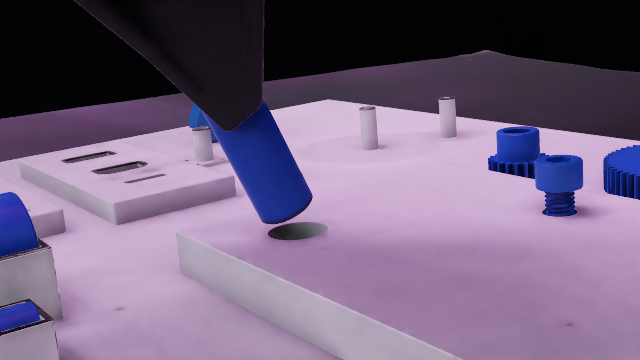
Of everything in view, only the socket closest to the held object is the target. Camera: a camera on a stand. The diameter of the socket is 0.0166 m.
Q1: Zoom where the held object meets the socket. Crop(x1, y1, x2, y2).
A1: crop(220, 60, 430, 270)
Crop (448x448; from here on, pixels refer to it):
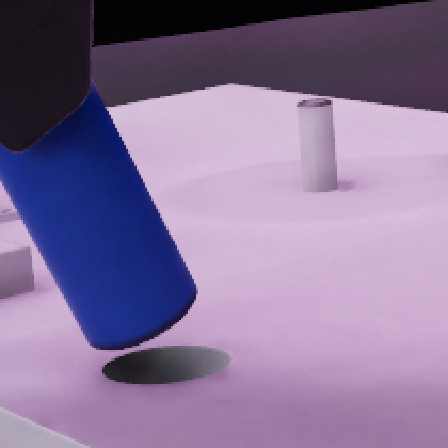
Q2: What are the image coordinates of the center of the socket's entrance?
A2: (166, 362)
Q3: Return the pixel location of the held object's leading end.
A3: (143, 316)
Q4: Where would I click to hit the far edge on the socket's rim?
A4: (164, 345)
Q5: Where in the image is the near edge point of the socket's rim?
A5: (169, 381)
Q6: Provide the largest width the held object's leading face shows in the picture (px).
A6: 122 px
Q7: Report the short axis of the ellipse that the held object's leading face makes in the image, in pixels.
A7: 50 px
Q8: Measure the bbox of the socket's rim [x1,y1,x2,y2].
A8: [103, 344, 231, 382]
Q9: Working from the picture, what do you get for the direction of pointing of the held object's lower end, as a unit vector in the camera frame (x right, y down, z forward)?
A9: [0.41, 0.82, 0.40]
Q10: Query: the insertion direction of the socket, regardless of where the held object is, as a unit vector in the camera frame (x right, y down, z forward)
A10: [0.09, 0.97, 0.24]
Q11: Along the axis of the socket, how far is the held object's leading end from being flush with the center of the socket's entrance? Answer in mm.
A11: 7.4 mm
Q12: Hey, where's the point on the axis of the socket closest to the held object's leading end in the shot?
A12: (161, 309)
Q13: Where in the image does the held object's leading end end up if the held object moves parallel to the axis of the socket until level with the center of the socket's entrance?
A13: (149, 371)
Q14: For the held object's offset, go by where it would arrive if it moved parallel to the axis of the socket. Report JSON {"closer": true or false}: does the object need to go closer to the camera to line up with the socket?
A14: {"closer": false}
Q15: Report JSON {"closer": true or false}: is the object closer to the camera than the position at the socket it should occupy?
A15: {"closer": true}
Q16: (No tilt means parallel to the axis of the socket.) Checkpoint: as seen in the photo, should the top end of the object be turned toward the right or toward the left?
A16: right
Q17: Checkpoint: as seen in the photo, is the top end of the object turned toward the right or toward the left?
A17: left
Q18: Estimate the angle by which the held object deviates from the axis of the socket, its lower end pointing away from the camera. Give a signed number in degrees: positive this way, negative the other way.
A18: 10
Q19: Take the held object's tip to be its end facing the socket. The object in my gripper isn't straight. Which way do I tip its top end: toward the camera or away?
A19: Away from the camera.
